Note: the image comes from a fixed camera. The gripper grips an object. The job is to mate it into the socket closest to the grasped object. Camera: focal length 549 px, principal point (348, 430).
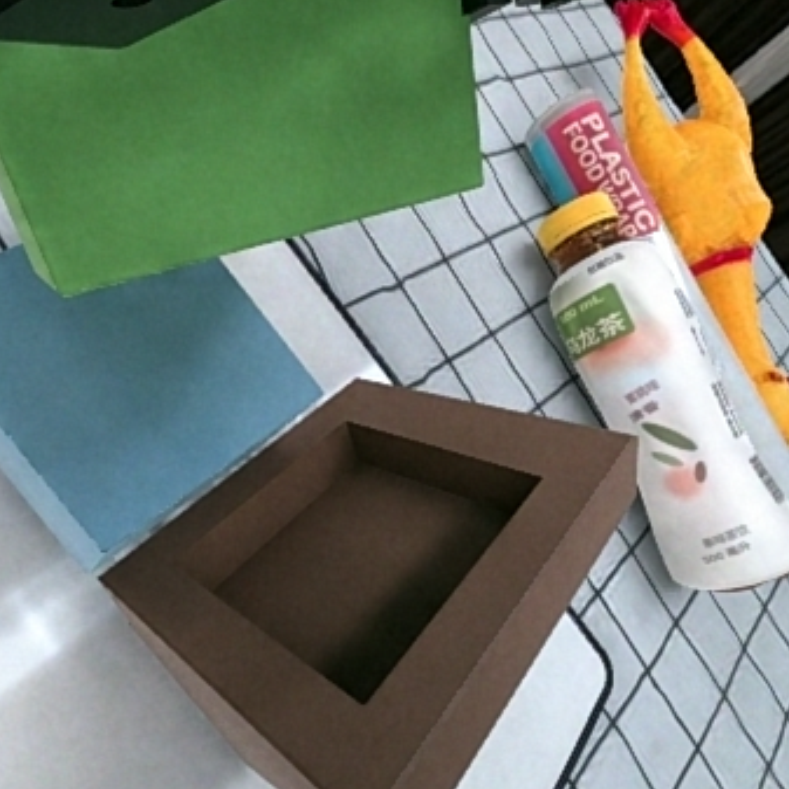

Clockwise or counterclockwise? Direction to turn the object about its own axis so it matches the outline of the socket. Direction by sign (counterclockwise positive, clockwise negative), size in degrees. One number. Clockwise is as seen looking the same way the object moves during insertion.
15

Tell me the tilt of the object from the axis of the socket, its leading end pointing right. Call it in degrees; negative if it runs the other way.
-4

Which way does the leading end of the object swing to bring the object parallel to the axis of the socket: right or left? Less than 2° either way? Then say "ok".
right

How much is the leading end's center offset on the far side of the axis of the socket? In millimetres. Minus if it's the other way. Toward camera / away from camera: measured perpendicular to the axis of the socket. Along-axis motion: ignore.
2.3

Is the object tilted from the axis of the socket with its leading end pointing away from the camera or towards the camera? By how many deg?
towards, 7°

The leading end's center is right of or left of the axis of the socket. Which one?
left

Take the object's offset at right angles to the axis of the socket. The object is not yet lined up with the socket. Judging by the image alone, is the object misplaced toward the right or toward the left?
Toward the left

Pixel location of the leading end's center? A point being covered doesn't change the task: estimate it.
(232, 238)

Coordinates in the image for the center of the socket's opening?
(351, 521)

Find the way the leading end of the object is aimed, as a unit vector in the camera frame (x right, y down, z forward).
[0.20, 0.88, 0.43]

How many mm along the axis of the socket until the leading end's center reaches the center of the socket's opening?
79.5 mm

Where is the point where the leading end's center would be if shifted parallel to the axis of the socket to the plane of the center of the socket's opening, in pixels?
(335, 521)
